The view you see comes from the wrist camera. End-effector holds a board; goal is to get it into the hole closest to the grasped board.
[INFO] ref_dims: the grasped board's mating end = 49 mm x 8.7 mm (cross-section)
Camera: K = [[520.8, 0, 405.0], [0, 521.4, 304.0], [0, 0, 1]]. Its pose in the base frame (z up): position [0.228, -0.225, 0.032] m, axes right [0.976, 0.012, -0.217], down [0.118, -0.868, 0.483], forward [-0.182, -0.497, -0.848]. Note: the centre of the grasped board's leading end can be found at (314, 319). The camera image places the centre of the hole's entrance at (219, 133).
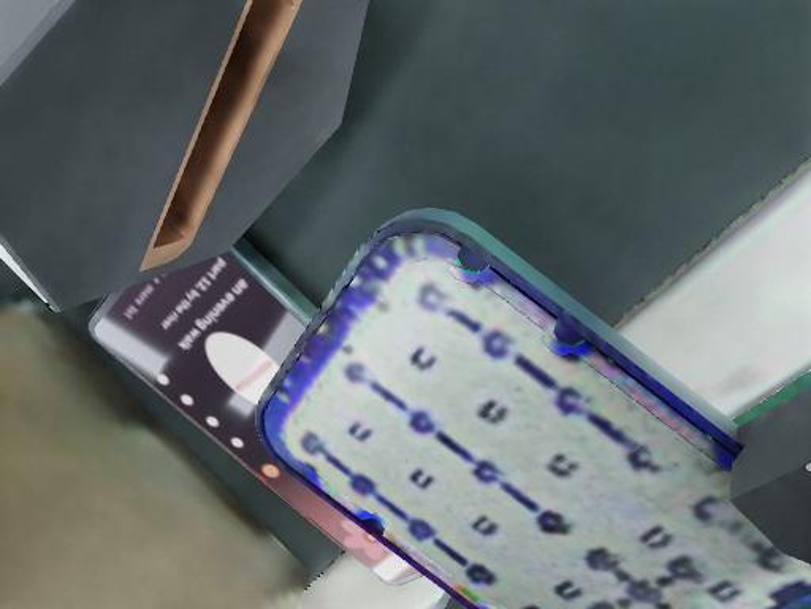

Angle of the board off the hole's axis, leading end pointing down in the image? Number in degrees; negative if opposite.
6
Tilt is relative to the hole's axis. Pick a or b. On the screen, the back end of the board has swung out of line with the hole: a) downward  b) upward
b
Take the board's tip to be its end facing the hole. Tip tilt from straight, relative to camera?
6° toward the camera.
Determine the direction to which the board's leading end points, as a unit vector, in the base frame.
[-0.85, 0.52, -0.10]
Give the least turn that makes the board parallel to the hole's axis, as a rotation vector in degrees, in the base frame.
[-4, -7, -1]
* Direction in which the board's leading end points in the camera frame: [-0.80, -0.60, -0.02]
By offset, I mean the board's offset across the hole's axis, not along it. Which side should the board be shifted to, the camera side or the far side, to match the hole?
The far side, 8.9 mm.
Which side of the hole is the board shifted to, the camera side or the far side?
The camera side, 8.9 mm.
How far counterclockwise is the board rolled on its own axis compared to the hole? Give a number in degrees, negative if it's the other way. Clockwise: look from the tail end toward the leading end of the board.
-2
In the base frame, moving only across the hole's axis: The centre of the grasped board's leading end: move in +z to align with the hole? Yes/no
No
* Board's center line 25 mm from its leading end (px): (456, 425)
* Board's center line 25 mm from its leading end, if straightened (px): (447, 442)
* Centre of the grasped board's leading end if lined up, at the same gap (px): (372, 273)
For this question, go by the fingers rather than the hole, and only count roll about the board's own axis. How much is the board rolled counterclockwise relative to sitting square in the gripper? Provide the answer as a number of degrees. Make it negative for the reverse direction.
-8
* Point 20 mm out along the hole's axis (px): (306, 213)
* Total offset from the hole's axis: 13.9 mm
